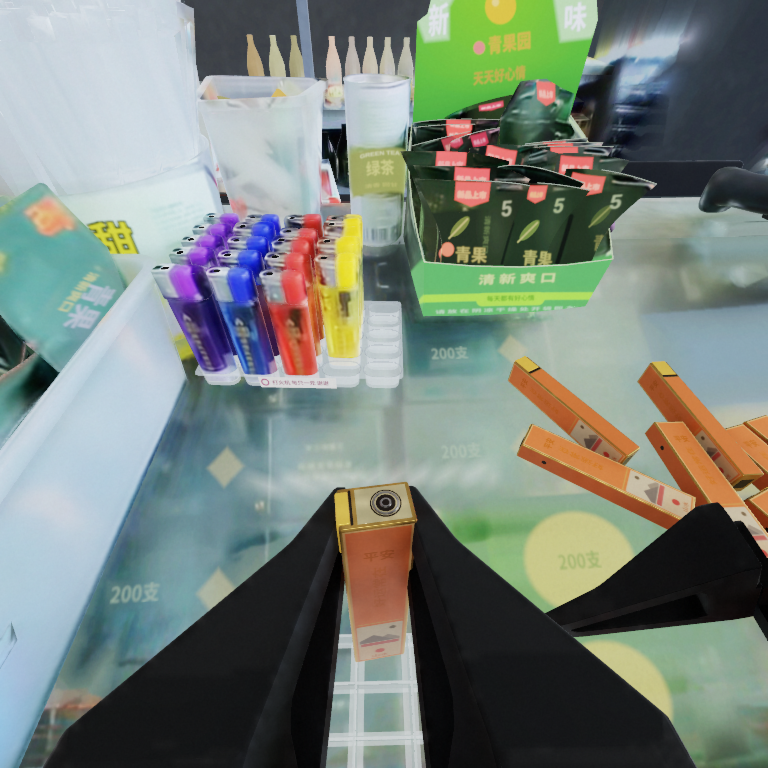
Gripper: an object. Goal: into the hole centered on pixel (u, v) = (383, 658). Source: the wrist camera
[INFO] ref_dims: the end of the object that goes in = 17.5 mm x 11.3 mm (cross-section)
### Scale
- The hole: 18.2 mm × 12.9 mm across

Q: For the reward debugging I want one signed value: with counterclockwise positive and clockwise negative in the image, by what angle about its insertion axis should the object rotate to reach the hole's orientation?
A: -6.5°
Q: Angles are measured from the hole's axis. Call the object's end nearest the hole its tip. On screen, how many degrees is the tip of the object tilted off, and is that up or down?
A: 8.7°, down
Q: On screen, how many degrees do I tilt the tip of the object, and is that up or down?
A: 8.7°, up
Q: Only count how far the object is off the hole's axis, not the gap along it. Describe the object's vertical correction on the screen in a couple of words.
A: Move it down
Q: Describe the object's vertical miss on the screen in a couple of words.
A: Too far up
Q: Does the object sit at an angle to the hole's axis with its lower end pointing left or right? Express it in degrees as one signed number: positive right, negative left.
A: +0.5
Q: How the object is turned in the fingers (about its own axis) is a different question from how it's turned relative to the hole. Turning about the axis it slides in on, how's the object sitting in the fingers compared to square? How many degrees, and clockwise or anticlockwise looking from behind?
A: 7.7 degrees anticlockwise
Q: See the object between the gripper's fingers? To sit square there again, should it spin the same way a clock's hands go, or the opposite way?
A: It should spin the same way as a clock's hands, by 7.7°.
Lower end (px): [377, 640]
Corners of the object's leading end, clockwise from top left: [352, 627], [399, 619], [404, 654], [355, 663]
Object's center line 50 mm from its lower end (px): [376, 571]
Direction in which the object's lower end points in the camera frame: [0.00, 0.79, 0.61]
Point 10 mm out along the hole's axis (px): [383, 653]
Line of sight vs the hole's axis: 8.1°
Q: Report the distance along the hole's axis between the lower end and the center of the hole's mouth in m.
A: Unclear when looking along the axis: roughly 0.0000 to 0.0070 m. A side view would settle it.
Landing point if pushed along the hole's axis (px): [377, 642]
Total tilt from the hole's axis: 8.7°
